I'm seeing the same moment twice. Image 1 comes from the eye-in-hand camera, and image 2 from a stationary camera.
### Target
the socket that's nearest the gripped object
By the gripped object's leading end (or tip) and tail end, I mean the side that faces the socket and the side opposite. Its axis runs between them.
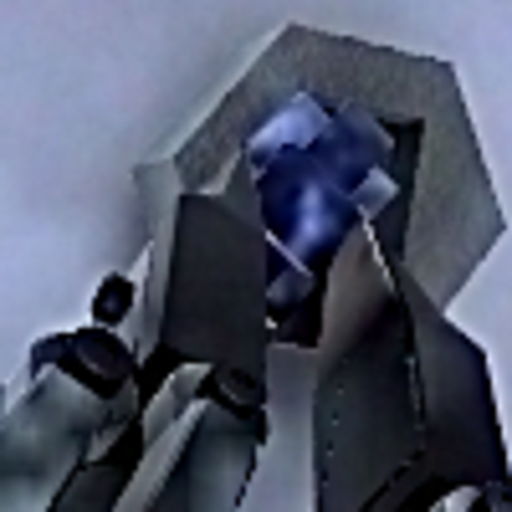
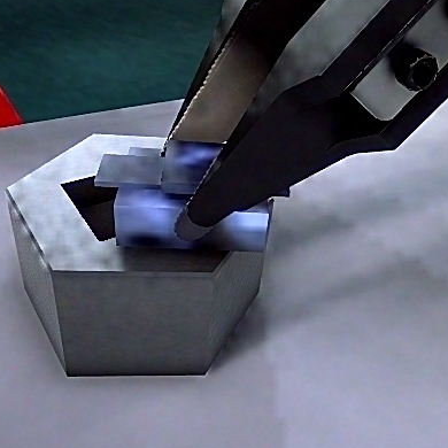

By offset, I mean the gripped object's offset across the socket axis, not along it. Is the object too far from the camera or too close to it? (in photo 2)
Too close to the camera, by 7.9 mm.

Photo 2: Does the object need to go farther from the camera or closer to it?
Farther from the camera, by 7.9 mm.

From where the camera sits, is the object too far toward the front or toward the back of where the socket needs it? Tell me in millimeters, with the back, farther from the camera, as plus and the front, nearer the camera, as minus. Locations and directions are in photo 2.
-7.9 mm

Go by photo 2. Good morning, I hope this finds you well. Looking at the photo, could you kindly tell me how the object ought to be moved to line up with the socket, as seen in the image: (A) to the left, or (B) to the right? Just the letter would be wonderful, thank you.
A

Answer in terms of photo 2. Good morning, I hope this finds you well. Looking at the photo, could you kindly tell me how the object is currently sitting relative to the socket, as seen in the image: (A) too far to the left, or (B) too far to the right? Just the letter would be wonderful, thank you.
B

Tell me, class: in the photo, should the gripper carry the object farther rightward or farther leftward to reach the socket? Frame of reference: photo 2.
It should carry it farther leftward.

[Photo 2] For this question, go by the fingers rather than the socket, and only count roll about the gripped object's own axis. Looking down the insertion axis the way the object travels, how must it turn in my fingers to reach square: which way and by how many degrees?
Counterclockwise, 17 degrees

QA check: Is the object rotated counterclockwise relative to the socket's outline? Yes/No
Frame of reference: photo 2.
No

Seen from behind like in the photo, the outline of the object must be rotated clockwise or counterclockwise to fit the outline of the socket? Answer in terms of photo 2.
counterclockwise
